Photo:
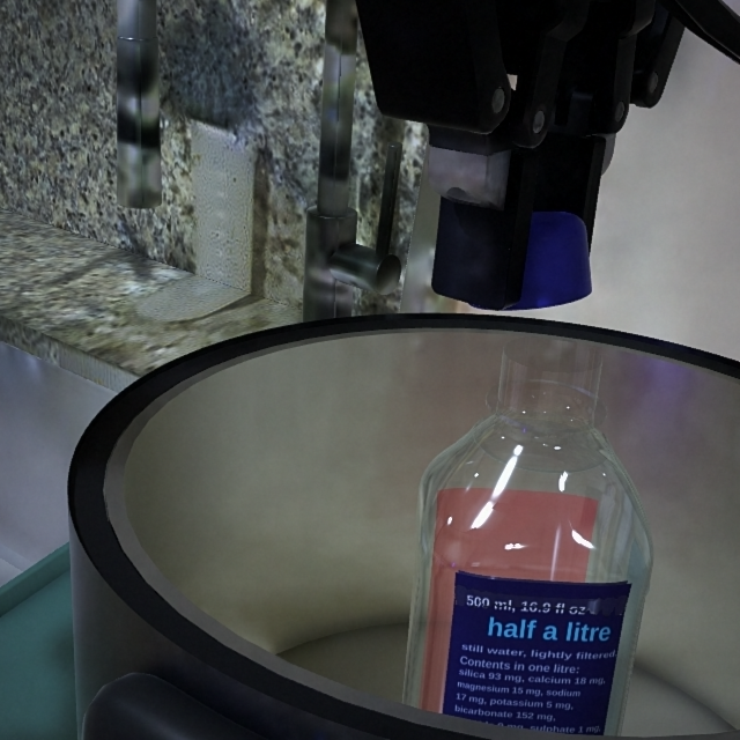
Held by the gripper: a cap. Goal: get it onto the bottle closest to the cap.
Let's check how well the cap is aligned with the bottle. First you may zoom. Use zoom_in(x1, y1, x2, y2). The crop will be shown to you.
zoom_in(380, 210, 670, 500)
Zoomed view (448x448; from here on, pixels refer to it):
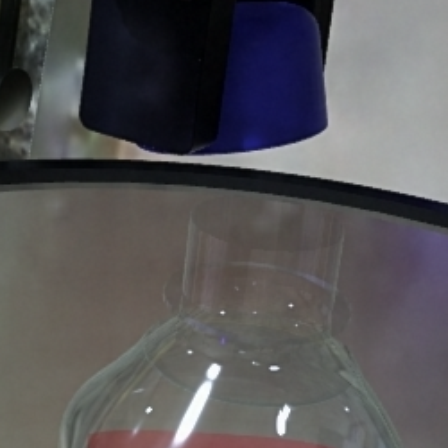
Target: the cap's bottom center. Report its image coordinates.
(231, 135)
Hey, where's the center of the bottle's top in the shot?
(266, 222)
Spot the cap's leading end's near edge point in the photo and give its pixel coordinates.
(225, 154)
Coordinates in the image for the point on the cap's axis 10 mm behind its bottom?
(225, 74)
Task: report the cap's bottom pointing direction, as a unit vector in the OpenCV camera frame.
[0.12, 0.96, 0.23]
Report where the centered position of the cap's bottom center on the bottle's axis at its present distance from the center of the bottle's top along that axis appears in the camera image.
(277, 140)
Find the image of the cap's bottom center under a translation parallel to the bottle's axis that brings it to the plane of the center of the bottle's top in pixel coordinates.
(221, 217)
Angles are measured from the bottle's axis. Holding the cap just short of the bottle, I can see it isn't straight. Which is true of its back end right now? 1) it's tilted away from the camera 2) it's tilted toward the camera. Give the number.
1
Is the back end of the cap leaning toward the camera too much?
No
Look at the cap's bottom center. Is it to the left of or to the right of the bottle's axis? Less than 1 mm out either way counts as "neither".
Left
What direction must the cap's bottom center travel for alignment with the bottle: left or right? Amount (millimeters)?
7.5 mm right
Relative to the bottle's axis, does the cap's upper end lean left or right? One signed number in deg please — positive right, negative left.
-12
